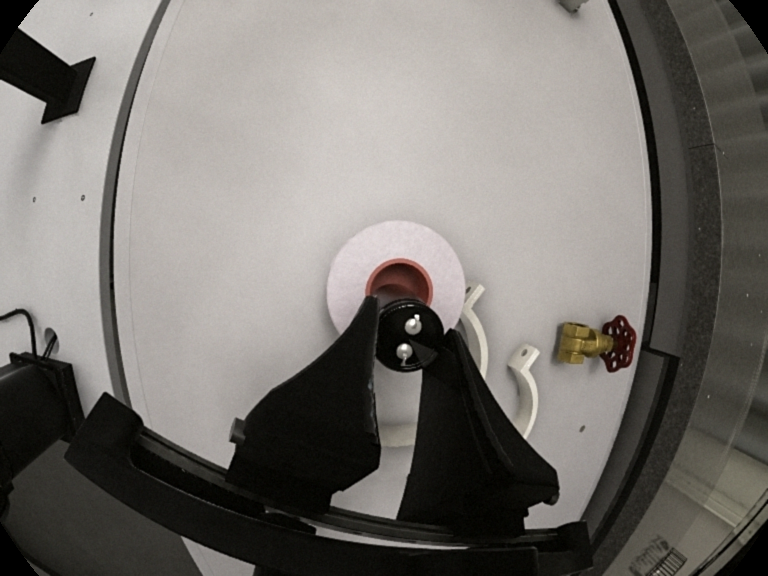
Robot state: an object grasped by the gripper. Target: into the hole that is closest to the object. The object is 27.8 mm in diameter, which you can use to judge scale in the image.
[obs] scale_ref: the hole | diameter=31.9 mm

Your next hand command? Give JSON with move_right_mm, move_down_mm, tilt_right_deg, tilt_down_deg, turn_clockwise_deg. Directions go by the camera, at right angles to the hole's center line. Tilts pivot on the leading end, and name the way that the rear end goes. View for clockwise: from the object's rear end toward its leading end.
{"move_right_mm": 5.4, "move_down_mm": -7.8, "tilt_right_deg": 4, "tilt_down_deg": -3, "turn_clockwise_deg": 0}
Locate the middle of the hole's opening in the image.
(400, 293)
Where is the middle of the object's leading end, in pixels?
(392, 310)
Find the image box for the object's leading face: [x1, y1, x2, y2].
[364, 283, 419, 336]
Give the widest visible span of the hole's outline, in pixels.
61
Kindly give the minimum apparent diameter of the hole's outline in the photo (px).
58
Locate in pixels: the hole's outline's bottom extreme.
(399, 323)
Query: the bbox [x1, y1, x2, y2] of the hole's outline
[369, 262, 429, 323]
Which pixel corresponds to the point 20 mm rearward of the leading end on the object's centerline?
(398, 321)
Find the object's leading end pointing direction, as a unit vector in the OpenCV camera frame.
[-0.12, -0.17, 0.98]
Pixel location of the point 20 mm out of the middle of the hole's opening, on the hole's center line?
(409, 299)
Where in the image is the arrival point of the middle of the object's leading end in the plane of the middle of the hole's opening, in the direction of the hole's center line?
(389, 308)
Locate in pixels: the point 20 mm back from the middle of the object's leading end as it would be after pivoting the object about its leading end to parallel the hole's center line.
(401, 318)
